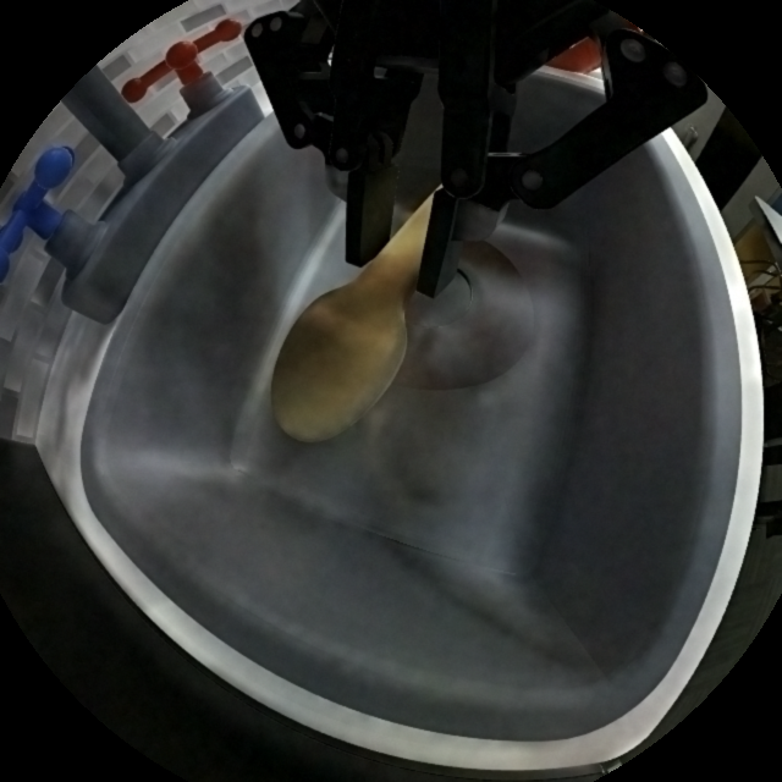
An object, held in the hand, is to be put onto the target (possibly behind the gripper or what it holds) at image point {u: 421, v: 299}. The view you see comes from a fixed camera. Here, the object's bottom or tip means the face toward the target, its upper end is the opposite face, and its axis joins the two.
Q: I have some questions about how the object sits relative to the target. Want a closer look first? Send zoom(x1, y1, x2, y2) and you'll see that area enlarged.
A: zoom(180, 140, 600, 560)
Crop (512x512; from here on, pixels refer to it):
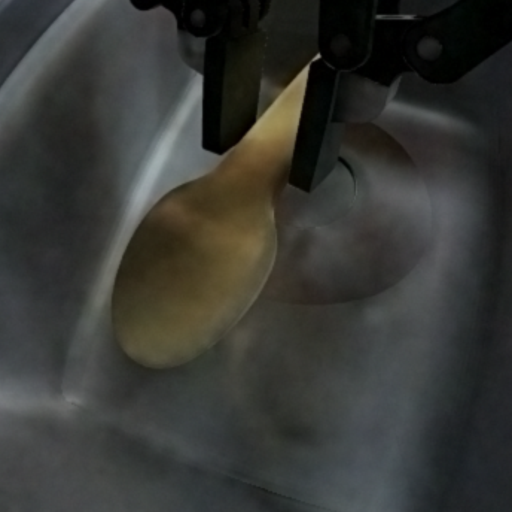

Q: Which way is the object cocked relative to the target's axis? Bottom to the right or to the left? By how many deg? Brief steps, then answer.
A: Bottom at (286,151)
10 mm back along its center line: (284,131)
If it were straight, that would be at (283,132)
The difference has a component of 0.8 px to the right
At about 3.28 px/mm, that's 0.8 / 3.28 = 0.2 mm
Its upper end leans asin(0.2 / 10) = 1° that way, so its bottom points to the left
Final answer: 1° left

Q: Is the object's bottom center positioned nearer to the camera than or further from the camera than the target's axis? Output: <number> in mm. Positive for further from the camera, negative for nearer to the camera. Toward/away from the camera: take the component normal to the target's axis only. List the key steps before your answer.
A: Bottom at (286,151), target at (295,193)
Gap along the axis ≈ 20.4 mm
Pushed straight on, it lands at (291,184)
Its miss has a component of 9.8 px further from the camera
Scale that way ≈ 2.25 px/mm
Offset = 9.8 / 2.25 = 4.4 mm
Final answer: 4.4
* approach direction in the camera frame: [0.16, 0.24, 0.96]
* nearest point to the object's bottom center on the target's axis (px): (290,161)
